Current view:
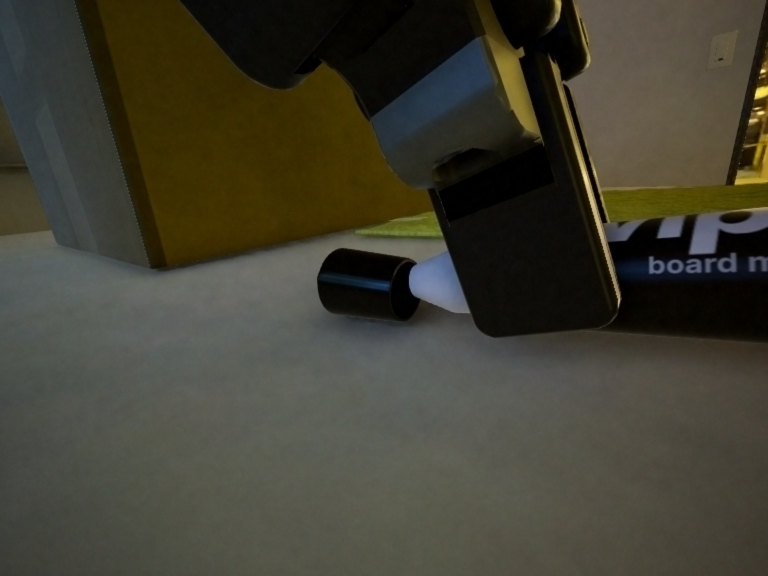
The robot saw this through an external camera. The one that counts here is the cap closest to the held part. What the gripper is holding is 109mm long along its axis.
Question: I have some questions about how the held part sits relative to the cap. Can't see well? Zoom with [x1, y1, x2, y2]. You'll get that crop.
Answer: [340, 190, 490, 340]
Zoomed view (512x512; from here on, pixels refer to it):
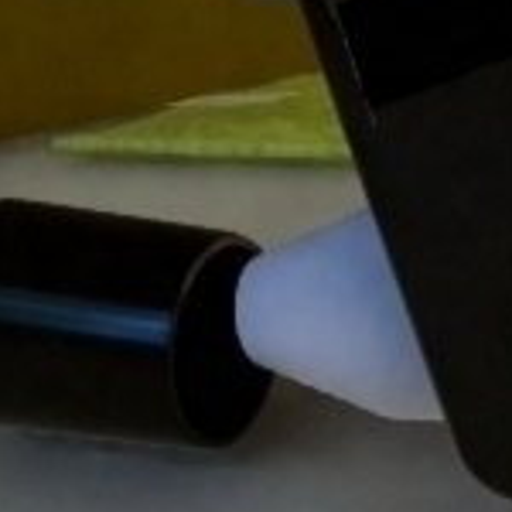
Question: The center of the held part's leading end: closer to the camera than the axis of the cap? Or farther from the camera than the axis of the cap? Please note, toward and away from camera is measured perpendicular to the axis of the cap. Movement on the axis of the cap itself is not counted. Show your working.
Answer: Leading end at x=266, y=310, cap at x=228, y=342
Gap along the axis ≈ 3.7 mm
Pushed straight in, it lands at x=221, y=305
Its miss has a component of 11.7 px closer to the camera
Scale that way ≈ 6.98 px/mm
Offset = 11.7 / 6.98 = 1.7 mm
Answer: Closer
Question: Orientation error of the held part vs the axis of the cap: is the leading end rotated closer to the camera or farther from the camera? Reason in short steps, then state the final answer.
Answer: Leading end at x=266, y=310
10 mm back along its center line: x=395, y=308
If it were straight, that would be at x=398, y=325
The difference has a component of 3.5 px closer to the camera
At about 5.92 px/mm, that's 3.5 / 5.92 = 0.6 mm
Its rear end leans asin(0.6 / 10) = 3° that way, so its leading end points farther from the camera
Answer: Farther
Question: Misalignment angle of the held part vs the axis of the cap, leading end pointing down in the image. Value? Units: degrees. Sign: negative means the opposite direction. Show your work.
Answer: Leading end at x=266, y=310
10 mm back along its center line: x=395, y=308
If it were straight, that would be at x=398, y=325
The difference has a component of 16.3 px up in the image
At about 15.18 px/mm, that's 16.3 / 15.18 = 1.1 mm
Its rear end leans asin(1.1 / 10) = 6° that way, so its leading end points down in the image
Answer: +6
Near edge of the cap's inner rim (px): x=174, y=337
